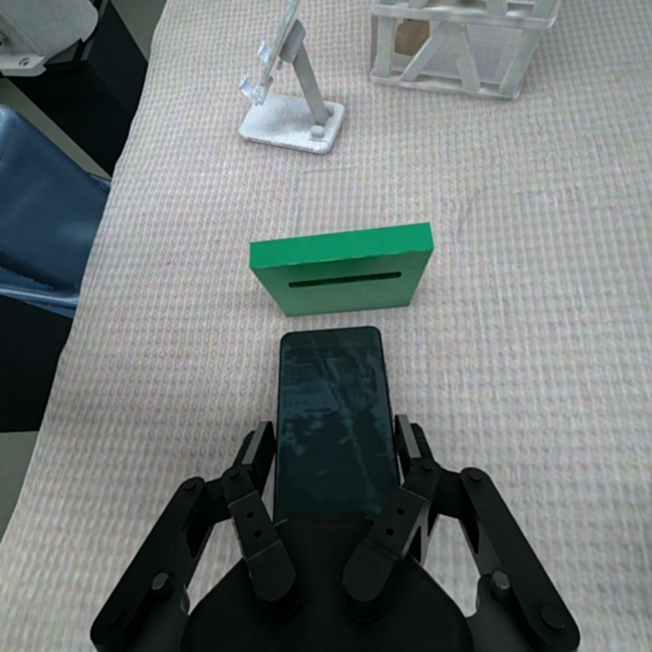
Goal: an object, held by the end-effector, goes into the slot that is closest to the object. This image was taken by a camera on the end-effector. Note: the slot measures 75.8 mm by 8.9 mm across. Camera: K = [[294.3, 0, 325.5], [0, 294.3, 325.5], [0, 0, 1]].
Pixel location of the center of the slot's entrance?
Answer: (344, 280)
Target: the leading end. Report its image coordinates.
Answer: (329, 329)
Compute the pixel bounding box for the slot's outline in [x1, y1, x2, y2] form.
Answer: [287, 271, 402, 288]
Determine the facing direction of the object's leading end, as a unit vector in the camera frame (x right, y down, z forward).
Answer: [-0.03, -0.89, 0.46]
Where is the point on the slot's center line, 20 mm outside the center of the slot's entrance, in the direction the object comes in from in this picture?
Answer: (346, 307)
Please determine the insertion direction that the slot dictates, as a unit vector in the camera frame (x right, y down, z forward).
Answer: [-0.05, -0.95, 0.30]
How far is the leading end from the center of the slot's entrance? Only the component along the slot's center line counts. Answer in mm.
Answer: 25 mm
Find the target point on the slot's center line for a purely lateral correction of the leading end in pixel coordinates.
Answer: (346, 314)
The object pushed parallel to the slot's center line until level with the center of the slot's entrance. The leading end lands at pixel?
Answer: (328, 299)
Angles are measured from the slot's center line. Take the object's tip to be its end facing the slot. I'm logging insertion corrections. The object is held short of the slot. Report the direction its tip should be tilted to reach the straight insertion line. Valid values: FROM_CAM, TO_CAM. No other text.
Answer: TO_CAM
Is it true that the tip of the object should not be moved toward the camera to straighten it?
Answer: No
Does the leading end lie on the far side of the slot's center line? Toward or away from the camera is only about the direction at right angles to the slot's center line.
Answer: yes
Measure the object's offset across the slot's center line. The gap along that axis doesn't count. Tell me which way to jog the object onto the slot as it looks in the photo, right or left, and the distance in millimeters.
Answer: Right, 12 millimeters
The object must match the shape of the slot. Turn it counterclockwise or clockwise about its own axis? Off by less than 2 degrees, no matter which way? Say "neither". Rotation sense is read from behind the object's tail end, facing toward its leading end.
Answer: neither
